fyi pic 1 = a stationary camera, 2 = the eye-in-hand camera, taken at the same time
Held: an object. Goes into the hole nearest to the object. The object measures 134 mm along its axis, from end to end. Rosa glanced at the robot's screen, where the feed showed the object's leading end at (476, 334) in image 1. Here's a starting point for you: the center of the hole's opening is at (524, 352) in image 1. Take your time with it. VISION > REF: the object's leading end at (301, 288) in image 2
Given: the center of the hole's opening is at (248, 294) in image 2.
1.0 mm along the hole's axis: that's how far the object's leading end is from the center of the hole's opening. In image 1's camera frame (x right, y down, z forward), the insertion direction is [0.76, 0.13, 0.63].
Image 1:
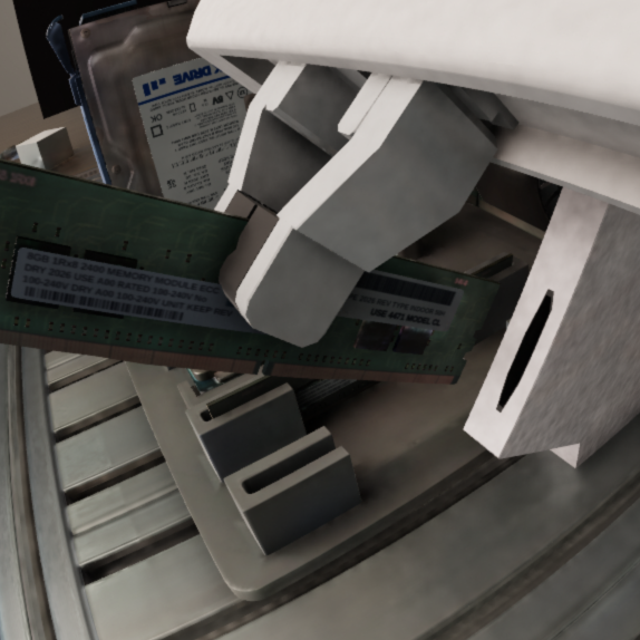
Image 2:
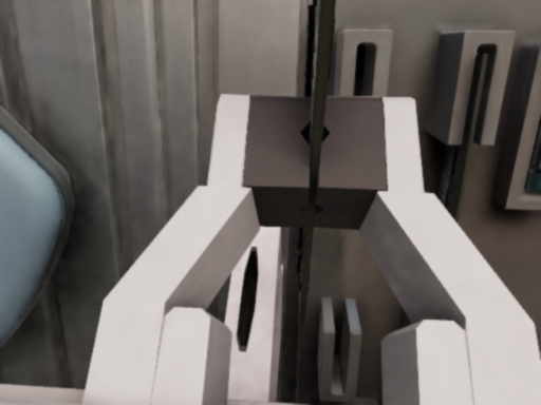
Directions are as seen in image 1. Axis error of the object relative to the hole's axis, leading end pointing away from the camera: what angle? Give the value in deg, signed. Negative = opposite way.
1

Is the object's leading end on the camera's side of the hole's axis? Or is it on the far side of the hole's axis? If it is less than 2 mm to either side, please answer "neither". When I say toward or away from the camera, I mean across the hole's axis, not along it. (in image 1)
Far side

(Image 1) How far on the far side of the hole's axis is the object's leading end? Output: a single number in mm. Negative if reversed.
15.8

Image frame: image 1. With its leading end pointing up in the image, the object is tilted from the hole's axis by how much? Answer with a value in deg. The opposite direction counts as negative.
-2

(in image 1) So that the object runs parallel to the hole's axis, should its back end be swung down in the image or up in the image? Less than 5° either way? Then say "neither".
neither

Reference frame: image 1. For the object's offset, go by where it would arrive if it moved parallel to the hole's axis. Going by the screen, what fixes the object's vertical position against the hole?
Bring it lower

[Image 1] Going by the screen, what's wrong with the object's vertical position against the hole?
It's high
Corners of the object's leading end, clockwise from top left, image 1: (497, 281), (500, 283), (456, 384), (453, 382)
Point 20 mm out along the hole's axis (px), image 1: (474, 350)
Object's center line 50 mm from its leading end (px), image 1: (327, 312)
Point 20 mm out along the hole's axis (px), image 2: (243, 262)
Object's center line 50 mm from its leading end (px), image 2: (308, 188)
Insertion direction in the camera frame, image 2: [0.03, 0.62, 0.79]
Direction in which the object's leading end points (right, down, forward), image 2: [0.03, 0.59, 0.81]
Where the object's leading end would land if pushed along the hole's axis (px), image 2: (301, 290)
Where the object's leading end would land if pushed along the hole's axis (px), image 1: (479, 334)

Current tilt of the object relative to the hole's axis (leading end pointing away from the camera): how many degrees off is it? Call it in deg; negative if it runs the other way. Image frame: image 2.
2

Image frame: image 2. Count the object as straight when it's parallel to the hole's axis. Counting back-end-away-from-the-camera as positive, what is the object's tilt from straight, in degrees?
-2 degrees
